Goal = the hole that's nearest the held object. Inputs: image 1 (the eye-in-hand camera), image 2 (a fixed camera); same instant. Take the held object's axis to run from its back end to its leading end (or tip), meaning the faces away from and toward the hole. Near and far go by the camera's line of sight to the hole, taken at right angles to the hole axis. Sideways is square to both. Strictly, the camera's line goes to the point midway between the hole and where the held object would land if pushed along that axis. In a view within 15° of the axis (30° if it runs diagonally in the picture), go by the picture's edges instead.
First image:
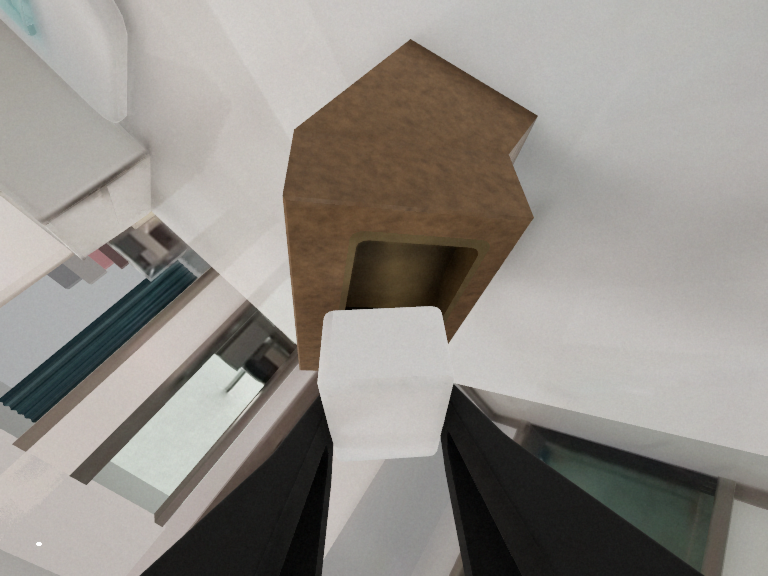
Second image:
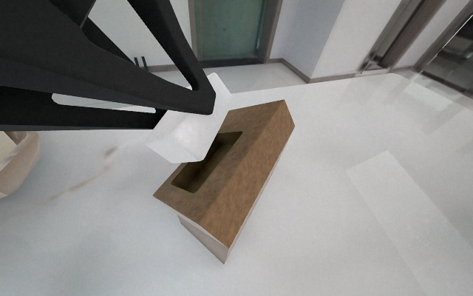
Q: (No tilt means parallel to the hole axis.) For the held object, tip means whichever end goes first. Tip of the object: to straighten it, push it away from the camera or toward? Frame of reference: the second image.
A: Toward

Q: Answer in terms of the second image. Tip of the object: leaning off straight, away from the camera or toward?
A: Away

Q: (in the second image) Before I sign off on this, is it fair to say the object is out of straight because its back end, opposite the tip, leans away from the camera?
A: No

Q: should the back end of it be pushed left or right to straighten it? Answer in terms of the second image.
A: right

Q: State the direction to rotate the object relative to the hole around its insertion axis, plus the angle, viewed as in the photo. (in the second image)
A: clockwise, 10°

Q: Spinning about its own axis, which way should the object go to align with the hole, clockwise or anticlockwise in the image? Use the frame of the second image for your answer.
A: It should go clockwise.

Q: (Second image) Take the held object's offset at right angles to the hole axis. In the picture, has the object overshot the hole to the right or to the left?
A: It has overshot to the right.

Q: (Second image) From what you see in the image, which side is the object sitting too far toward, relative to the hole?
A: The right

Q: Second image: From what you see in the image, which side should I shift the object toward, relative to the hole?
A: The left
